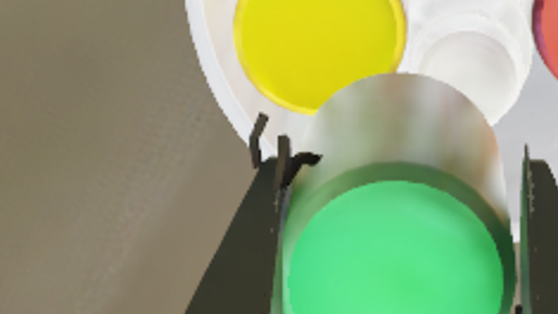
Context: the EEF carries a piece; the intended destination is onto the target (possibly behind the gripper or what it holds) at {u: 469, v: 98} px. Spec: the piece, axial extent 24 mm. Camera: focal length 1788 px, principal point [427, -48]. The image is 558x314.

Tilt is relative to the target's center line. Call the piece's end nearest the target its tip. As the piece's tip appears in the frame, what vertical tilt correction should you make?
Tip tilted down

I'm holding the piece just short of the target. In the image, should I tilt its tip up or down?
Down

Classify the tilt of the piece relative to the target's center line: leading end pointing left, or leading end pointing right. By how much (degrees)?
0°

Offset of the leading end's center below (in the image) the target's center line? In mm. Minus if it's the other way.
-2.0

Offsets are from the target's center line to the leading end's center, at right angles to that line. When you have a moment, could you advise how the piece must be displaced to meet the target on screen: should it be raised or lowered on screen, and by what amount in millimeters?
Lowered, 2.0 mm
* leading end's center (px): [399, 171]
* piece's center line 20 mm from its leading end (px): [396, 264]
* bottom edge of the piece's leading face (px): [399, 268]
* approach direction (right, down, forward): [-0.01, -0.15, 0.99]
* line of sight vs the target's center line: 13°
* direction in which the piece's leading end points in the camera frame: [-0.01, -0.20, 0.98]
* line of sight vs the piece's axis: 19°
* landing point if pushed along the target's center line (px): [401, 78]
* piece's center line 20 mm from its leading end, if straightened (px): [396, 249]
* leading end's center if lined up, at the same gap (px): [483, 195]
